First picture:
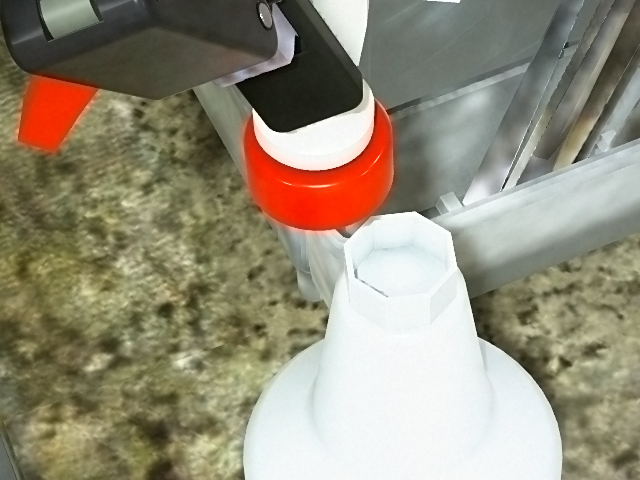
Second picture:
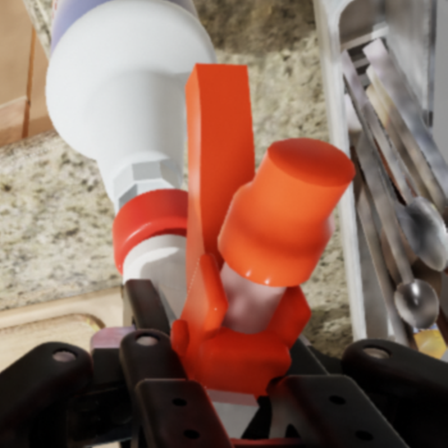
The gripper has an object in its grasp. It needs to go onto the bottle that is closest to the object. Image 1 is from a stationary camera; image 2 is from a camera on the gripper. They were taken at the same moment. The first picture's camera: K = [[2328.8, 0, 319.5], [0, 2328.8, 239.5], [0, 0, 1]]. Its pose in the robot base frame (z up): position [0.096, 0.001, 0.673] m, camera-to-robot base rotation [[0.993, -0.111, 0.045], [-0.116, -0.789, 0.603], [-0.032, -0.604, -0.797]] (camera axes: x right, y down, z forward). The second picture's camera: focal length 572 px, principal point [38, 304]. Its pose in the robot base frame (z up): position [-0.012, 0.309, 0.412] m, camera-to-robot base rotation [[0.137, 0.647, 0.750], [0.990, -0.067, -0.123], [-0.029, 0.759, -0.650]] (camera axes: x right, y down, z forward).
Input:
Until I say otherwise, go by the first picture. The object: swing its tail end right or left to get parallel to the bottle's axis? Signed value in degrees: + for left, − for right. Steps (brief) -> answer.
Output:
Leading end at [320, 172]
10 mm back along its center line: [318, 144]
If it were straight, that would be at [318, 144]
The difference has a component of 0.5 px left
At about 4.52 px/mm, that's 0.5 / 4.52 = 0.1 mm
Its tail end leans asin(0.1 / 10) = 1° that way, so its leading end points right
Final answer: -1
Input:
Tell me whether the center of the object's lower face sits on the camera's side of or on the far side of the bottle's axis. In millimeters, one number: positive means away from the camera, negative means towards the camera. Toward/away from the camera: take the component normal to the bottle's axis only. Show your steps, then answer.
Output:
The first picture: leading end at [320, 172], bottle at [400, 256]
The second picture: leading end at [161, 228], bottle at [147, 205]
Let g be the gap along the axis, d the offset away from the first picture's camera, and s the offset to the right in the first picture
s ≈ -17.8 mm
In the first picture it looks 19.0 mm out along the axis: 0.6 g + 0.8 d + 0.02 s = 19.0
In the second picture it looks 3.4 mm across the axis (right is positive): 0.98 d - 0.22 s = 3.4
Solving: g = 33.0 mm, d = -0.5 mm
Final answer: -0.5
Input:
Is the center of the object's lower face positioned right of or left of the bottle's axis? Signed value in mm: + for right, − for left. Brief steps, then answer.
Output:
Leading end at [320, 172], bottle at [400, 256]
Gap along the axis ≈ 33.1 mm
Pushed straight on, it lands at [324, 260]
Its miss has a component of 75.5 px left
Scale that way ≈ 4.24 px/mm
Offset = 75.5 / 4.24 = 17.8 mm
Final answer: -17.8
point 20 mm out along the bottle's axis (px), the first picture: [399, 204]
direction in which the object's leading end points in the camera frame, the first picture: [0.04, 0.60, 0.80]
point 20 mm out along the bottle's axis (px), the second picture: [152, 240]
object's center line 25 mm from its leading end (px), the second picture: [170, 282]
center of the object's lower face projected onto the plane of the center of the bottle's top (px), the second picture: [151, 168]
